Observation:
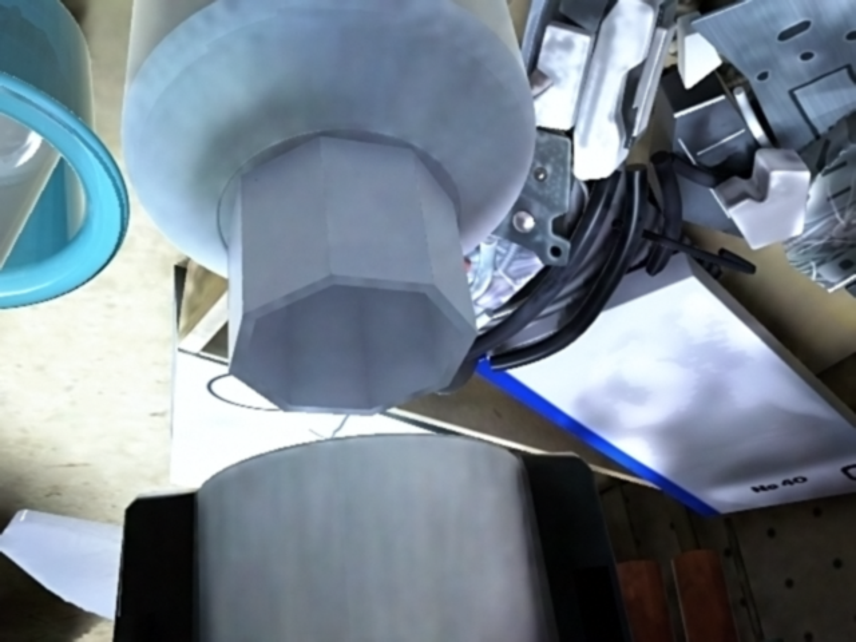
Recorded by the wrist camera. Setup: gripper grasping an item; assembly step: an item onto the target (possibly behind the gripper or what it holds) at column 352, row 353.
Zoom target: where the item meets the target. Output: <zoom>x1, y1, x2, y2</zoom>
<zoom>70, 122, 590, 642</zoom>
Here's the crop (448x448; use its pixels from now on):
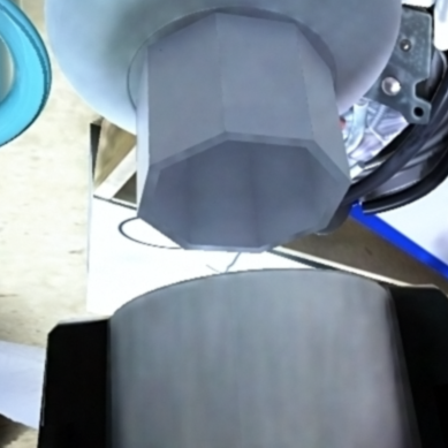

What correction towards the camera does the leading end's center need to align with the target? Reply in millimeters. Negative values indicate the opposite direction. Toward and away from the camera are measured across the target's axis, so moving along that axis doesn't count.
2.2

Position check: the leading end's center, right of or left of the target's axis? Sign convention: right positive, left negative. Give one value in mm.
-0.4

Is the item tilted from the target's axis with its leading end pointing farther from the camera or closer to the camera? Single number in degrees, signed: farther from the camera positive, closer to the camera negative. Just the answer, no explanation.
-10

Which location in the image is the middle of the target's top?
(243,199)

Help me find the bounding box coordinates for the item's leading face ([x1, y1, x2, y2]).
[107, 266, 388, 353]

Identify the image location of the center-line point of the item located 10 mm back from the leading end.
(258,403)

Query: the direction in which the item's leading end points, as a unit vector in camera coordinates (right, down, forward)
[-0.11, -0.89, 0.44]

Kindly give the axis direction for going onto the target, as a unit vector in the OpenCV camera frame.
[-0.12, -0.80, 0.59]

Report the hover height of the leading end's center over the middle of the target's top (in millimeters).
14.9

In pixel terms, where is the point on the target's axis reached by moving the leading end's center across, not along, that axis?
(253,306)

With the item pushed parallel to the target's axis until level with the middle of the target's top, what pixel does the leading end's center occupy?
(241,209)
